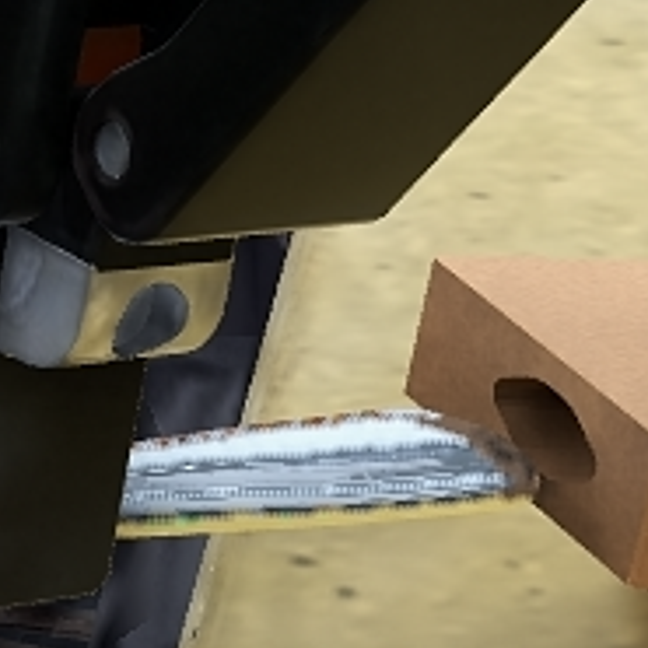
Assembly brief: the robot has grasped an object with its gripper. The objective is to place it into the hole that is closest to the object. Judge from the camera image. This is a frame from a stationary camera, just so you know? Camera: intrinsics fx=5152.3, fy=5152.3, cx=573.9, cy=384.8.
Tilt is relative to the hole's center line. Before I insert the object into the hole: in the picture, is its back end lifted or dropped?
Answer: Dropped
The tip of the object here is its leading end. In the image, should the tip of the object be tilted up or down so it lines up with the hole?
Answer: down
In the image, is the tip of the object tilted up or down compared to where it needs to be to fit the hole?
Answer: up
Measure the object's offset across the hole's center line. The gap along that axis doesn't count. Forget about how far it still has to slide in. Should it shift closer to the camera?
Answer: Yes
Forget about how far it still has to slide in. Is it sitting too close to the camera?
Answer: No
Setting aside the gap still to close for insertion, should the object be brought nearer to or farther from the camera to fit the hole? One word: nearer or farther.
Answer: nearer
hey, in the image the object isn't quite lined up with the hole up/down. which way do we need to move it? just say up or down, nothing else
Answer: up
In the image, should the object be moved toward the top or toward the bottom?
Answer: Top
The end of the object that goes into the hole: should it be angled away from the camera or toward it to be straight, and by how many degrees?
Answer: Toward the camera, 12°
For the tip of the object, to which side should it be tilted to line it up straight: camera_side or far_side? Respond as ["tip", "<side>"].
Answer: ["tip", "camera_side"]
